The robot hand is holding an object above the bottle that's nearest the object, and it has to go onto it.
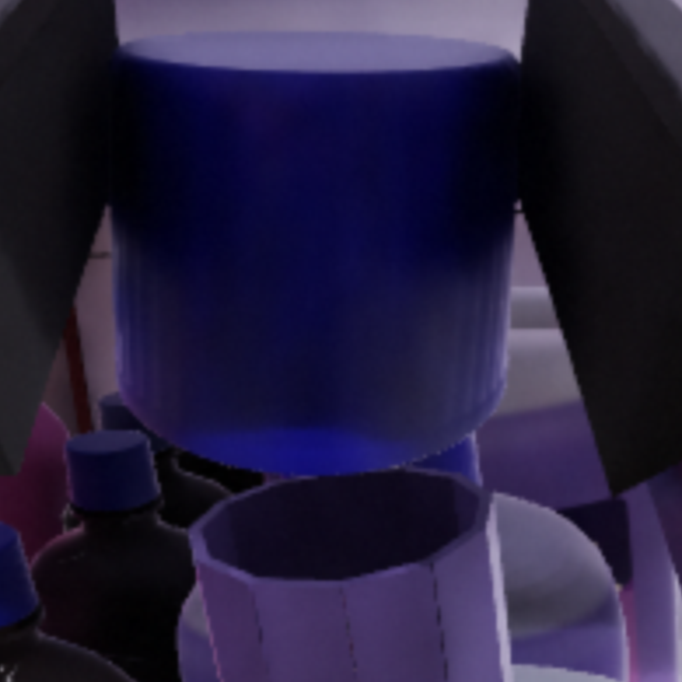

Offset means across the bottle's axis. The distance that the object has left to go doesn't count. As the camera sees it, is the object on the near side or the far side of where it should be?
the near side
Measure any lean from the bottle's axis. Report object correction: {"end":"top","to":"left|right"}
{"end":"top","to":"left"}
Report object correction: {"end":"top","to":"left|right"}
{"end":"top","to":"left"}
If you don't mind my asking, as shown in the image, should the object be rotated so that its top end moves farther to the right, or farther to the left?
Its top end should move 7° farther to the left.
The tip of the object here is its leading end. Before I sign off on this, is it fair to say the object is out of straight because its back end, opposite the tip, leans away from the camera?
No
